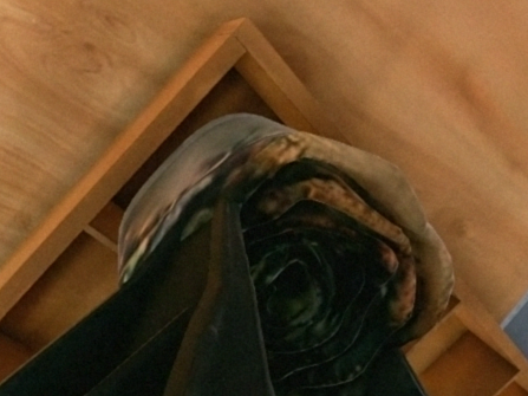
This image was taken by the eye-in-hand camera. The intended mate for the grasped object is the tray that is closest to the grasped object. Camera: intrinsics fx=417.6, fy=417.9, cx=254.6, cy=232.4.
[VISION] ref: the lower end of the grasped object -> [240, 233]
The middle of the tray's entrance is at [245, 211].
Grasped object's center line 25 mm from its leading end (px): [259, 260]
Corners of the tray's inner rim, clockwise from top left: [246, 48], [376, 201], [244, 334], [85, 224]
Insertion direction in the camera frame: [-0.28, -0.38, 0.88]
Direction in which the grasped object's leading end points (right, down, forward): [-0.29, -0.36, 0.89]
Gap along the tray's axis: 0.0031 m
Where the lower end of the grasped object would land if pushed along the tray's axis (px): [238, 229]
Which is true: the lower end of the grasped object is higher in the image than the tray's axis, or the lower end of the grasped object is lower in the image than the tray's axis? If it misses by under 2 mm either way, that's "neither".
Lower
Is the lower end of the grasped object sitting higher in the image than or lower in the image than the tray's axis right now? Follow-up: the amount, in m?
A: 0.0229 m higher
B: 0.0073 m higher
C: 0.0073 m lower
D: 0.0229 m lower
C
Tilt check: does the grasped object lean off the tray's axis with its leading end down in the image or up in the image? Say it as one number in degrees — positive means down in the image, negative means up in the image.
+1
